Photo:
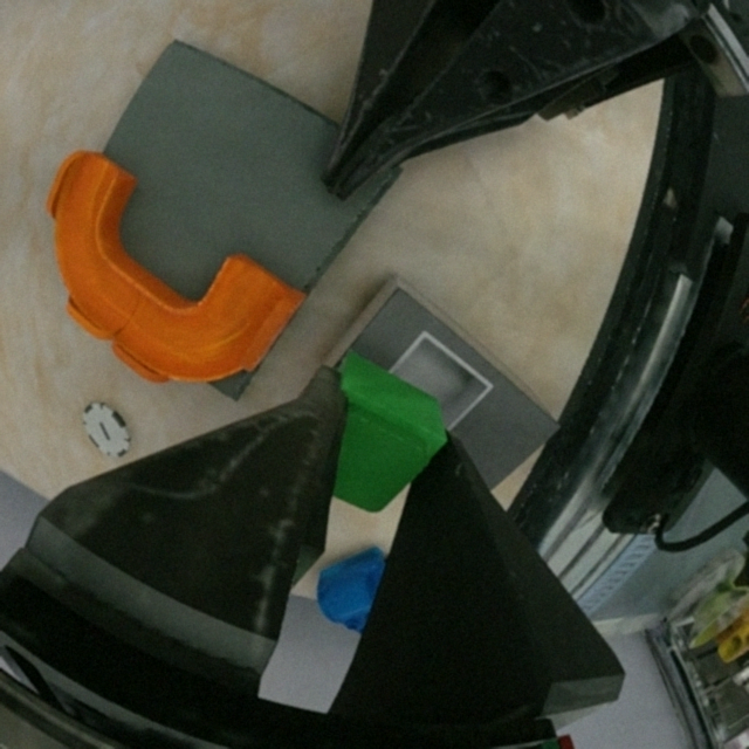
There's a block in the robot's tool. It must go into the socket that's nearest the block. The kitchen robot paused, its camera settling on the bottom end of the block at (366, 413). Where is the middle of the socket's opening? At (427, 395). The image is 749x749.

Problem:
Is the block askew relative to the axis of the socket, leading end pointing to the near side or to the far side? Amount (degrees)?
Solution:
Near side, 4°
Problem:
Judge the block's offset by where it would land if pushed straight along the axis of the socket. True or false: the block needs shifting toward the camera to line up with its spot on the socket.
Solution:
False
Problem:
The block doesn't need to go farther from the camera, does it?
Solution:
Yes, it does.
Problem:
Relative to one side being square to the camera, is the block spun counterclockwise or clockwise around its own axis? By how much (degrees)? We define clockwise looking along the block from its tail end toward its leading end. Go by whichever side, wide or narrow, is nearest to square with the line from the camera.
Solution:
Clockwise, 26°
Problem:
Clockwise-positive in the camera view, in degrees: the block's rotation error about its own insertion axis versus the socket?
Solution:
-6°
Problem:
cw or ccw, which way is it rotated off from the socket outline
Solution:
ccw
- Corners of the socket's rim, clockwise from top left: (425, 335), (488, 387), (428, 446), (365, 403)
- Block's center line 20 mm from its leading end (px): (361, 457)
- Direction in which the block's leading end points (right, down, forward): [0.04, -0.47, 0.88]
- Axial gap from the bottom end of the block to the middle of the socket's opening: 22.3 mm
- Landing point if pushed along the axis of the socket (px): (369, 382)
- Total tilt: 5°
